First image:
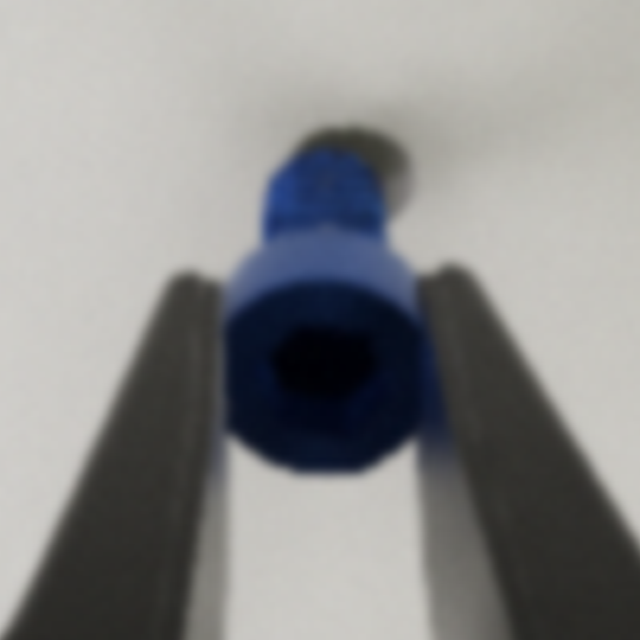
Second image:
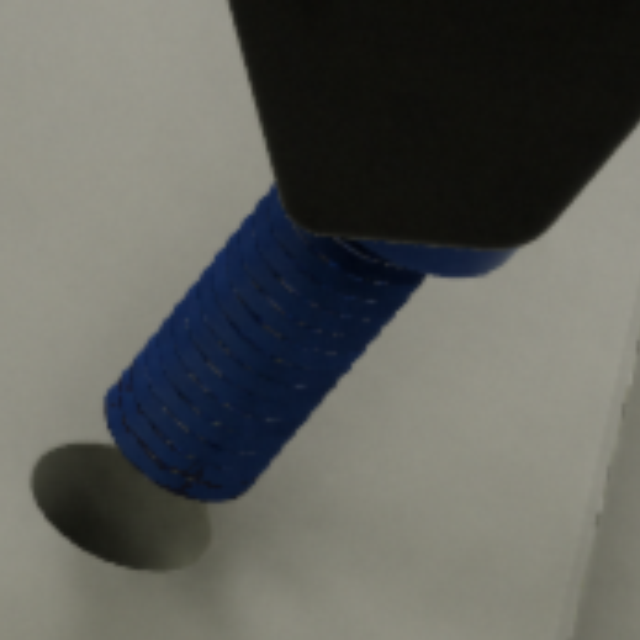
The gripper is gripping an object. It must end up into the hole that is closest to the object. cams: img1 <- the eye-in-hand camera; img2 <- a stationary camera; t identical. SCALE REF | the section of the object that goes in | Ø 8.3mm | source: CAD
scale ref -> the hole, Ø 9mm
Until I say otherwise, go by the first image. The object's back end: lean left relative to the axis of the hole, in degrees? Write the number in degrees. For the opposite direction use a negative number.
-1
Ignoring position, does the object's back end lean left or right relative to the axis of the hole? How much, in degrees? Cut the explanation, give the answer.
1° right
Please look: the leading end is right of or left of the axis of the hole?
left
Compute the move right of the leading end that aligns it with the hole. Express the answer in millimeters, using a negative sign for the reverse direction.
+1.6
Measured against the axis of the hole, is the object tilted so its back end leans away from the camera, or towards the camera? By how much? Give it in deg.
12° towards
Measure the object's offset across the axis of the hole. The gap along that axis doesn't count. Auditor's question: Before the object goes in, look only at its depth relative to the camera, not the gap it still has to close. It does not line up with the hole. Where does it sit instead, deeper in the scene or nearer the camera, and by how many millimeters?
Nearer the camera, 0.7 mm
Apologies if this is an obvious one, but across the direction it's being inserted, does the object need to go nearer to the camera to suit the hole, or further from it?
further
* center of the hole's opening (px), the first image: (349,180)
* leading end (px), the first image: (324,201)
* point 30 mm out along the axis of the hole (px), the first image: (333,456)
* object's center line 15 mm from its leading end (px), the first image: (321,289)
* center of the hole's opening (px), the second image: (122,504)
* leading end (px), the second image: (179,439)
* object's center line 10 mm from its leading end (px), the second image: (286,308)
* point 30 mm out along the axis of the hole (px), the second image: (349,12)
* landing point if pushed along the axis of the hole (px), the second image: (151,499)
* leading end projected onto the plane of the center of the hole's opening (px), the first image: (326,170)
